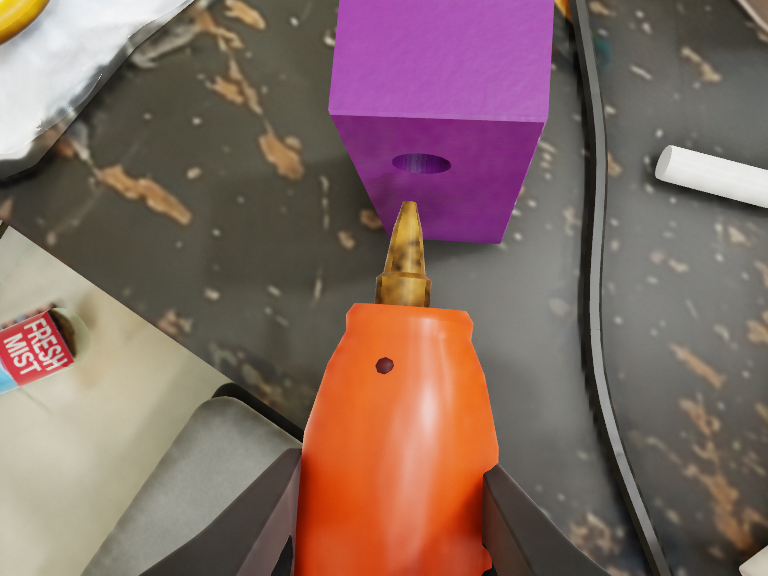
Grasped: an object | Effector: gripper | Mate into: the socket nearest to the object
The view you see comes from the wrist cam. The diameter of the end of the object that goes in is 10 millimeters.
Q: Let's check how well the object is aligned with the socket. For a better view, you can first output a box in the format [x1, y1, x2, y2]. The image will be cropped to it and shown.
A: [270, 70, 580, 380]
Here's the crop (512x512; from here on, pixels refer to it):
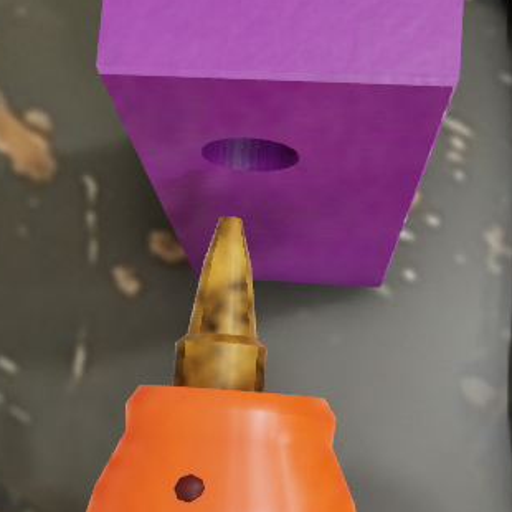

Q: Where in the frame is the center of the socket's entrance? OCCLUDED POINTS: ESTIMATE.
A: (250, 155)

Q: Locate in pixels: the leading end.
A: (230, 218)

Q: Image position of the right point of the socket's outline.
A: (299, 159)

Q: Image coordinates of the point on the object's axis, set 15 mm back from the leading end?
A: (220, 354)

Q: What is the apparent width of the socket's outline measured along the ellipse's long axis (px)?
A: 99

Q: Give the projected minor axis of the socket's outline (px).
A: 33

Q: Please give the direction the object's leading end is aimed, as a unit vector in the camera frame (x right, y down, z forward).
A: [0.08, -1.00, 0.05]

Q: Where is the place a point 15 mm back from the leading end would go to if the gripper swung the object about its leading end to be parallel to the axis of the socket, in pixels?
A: (219, 353)

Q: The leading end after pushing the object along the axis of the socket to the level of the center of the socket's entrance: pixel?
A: (236, 143)

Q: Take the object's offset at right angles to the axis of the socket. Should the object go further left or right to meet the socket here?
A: right

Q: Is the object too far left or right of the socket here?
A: left

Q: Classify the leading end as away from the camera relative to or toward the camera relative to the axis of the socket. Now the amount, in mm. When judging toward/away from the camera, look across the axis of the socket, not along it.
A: 3.8 mm toward

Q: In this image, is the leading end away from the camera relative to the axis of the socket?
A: No

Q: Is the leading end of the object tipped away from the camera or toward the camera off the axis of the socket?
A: Toward

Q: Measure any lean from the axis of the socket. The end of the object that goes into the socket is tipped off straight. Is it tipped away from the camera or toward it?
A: toward
